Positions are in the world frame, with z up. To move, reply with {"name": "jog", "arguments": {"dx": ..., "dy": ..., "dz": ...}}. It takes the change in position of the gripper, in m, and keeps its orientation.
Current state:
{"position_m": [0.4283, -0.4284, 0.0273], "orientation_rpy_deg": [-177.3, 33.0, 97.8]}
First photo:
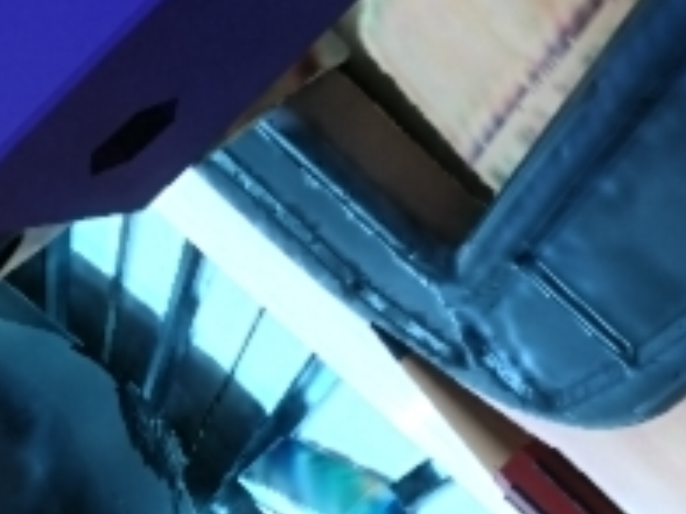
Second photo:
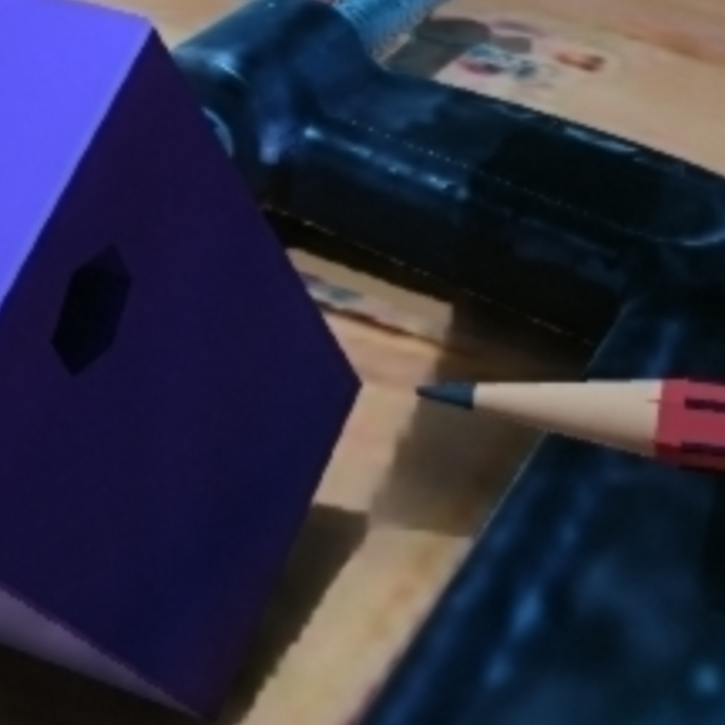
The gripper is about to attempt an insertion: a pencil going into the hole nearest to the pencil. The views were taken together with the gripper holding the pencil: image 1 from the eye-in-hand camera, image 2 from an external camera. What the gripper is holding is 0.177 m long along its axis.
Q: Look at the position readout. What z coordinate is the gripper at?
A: 0.0273 m

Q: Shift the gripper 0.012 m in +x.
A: {"name": "jog", "arguments": {"dx": 0.0120, "dy": 0.0000, "dz": 0.0000}}

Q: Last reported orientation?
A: [-177.3, 33.0, 97.8]
